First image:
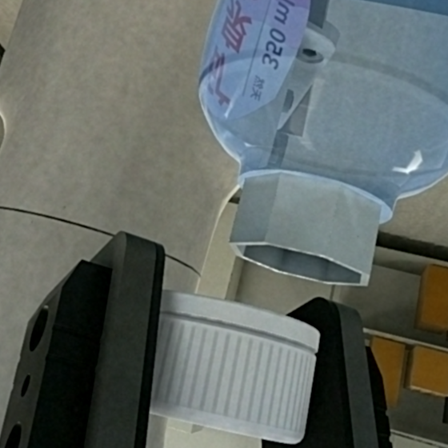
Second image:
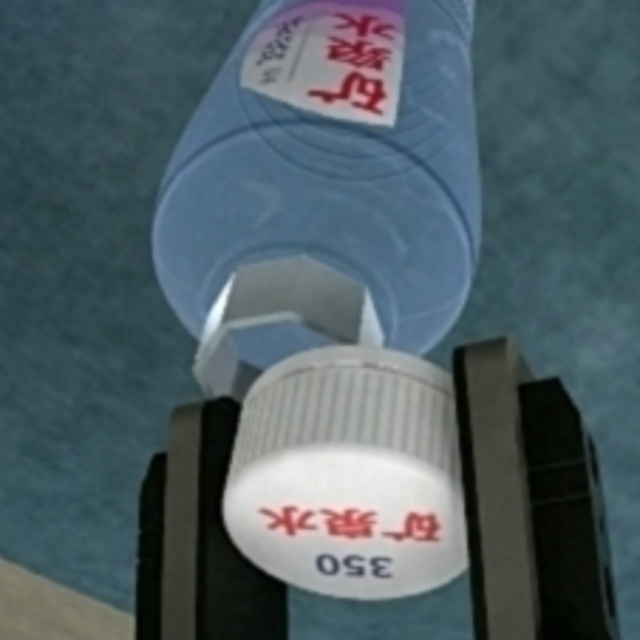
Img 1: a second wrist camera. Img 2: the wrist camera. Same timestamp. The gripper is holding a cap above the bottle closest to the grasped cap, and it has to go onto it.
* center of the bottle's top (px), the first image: (299, 264)
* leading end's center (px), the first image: (222, 313)
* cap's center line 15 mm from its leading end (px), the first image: (203, 408)
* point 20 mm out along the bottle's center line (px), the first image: (274, 377)
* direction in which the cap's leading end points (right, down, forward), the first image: [0.20, -0.89, 0.41]
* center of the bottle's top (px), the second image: (283, 382)
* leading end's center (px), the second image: (364, 431)
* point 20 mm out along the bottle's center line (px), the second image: (261, 486)
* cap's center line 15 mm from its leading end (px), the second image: (352, 524)
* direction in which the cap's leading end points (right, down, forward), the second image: [0.10, -0.79, 0.60]
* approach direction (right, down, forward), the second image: [0.09, -0.76, 0.65]
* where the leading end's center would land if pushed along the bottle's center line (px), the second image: (372, 367)
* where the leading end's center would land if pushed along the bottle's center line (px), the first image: (241, 241)
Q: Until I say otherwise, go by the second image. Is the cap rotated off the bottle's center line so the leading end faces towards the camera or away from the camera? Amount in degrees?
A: towards, 3 degrees
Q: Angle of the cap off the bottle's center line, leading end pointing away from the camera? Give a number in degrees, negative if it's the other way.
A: -3
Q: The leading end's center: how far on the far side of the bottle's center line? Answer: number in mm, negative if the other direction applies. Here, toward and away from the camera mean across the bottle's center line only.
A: -5.9
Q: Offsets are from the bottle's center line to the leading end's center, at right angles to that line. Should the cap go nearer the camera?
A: No
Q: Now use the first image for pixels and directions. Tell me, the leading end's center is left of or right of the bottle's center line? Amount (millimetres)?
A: left, 11.1 mm
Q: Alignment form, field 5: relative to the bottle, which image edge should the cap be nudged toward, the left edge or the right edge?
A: Right edge
